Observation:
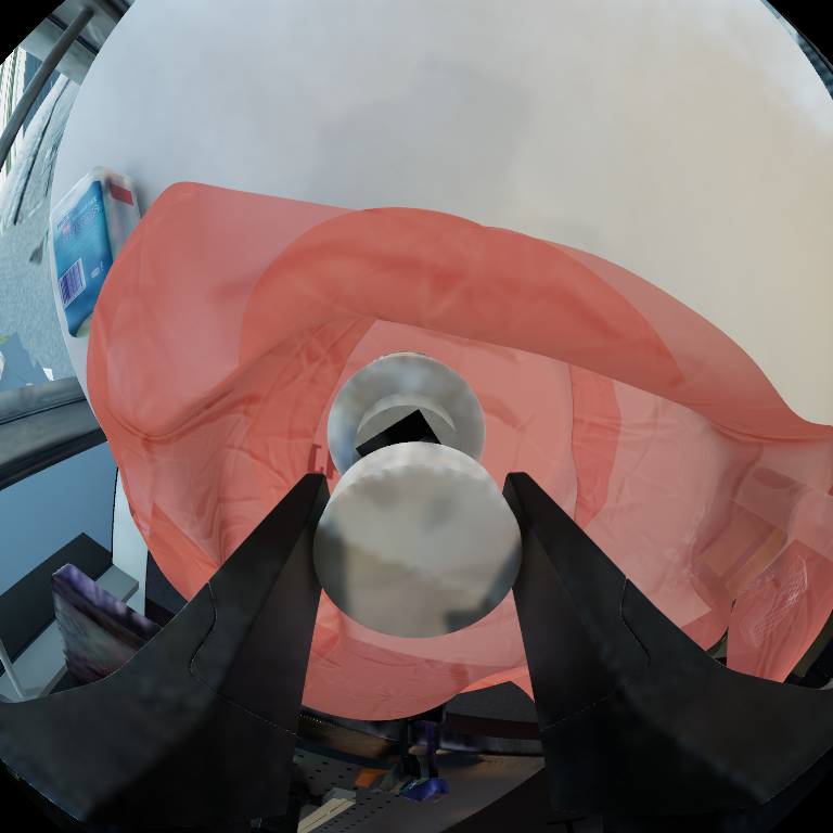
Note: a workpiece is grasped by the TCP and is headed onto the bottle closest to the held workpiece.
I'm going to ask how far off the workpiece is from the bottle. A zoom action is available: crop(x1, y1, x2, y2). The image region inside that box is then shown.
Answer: crop(300, 400, 590, 690)
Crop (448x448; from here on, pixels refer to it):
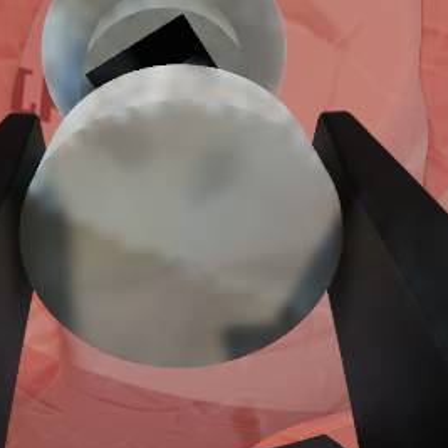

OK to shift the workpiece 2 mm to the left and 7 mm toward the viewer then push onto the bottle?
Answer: Yes. It's already straight, so go ahead.
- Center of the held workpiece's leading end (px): (179, 198)
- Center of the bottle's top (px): (164, 91)
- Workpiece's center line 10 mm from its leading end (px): (181, 236)
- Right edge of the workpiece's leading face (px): (317, 191)
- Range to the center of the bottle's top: 10.6 cm
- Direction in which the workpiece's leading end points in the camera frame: [-0.02, -0.20, 0.98]
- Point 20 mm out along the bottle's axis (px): (164, 133)
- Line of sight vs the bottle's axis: 18°
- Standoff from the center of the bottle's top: 28 mm
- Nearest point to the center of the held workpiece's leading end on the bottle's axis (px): (164, 155)
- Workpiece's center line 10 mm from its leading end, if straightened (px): (182, 236)
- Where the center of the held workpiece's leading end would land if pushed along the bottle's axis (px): (176, 126)
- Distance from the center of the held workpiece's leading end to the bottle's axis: 7 mm
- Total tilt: 0°
